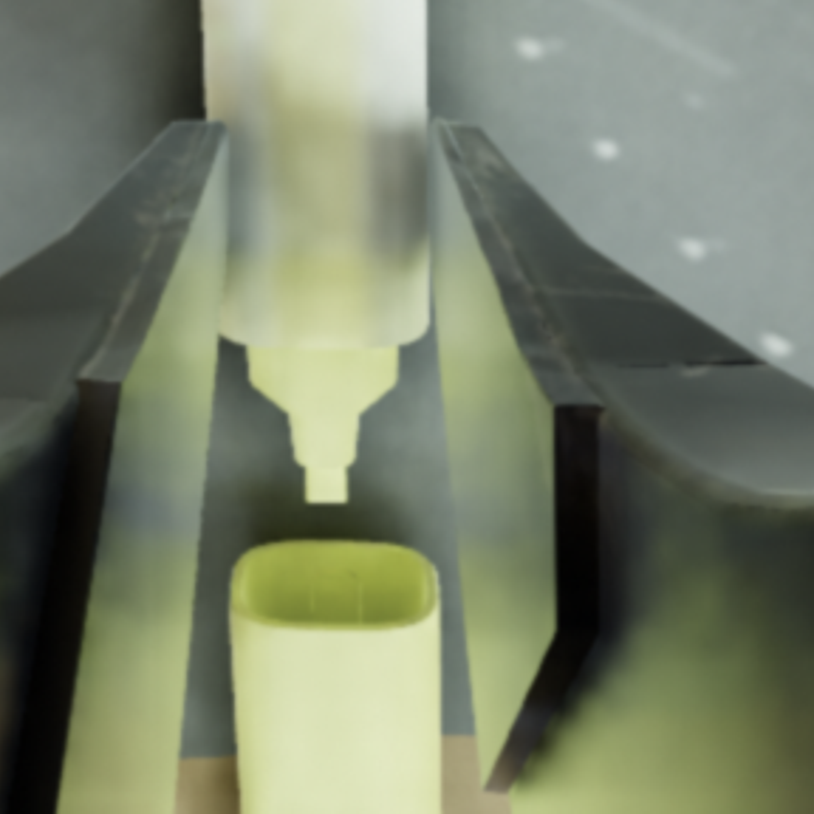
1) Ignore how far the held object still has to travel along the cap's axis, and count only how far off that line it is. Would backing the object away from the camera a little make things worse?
Yes
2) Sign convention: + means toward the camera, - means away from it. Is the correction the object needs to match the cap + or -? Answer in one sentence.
The correction is +.
